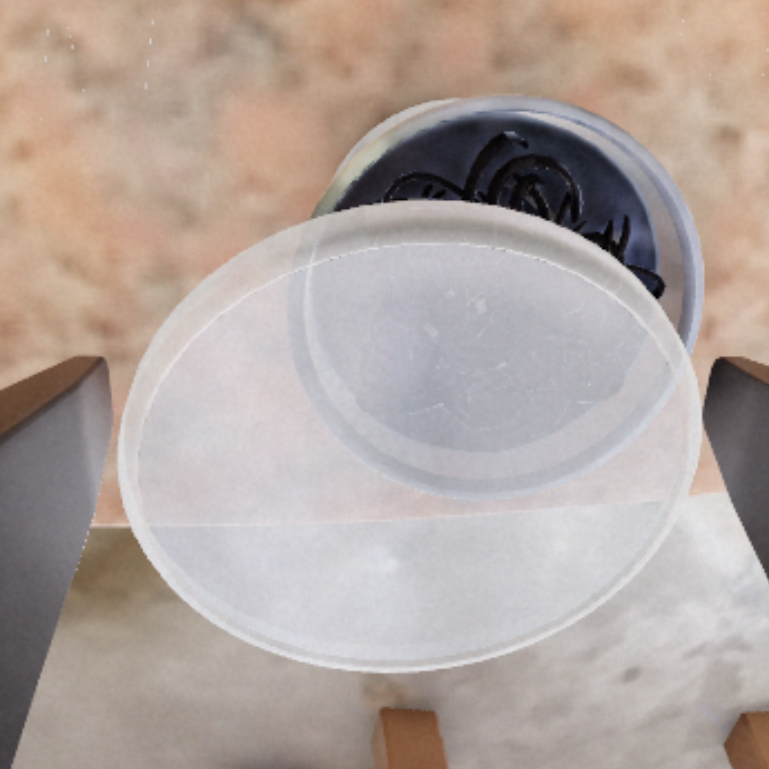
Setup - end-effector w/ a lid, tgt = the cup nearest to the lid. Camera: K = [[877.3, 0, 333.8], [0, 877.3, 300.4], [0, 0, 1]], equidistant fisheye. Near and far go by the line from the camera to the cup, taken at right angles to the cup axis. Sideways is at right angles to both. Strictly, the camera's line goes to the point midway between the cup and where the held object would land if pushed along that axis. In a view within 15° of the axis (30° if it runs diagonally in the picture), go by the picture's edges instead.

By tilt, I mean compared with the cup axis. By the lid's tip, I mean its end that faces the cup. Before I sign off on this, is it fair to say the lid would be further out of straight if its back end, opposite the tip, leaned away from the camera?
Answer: Yes

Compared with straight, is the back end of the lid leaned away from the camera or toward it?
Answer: Away from the camera

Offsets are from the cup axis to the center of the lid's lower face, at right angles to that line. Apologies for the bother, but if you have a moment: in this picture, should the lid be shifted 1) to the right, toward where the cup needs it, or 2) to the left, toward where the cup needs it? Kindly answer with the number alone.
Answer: 1

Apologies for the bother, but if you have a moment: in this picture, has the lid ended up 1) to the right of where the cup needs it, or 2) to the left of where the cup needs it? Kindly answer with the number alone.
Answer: 2

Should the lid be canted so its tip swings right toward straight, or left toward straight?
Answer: Left

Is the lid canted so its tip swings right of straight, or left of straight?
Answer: Right

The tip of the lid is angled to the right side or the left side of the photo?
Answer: It is angled to the right side.
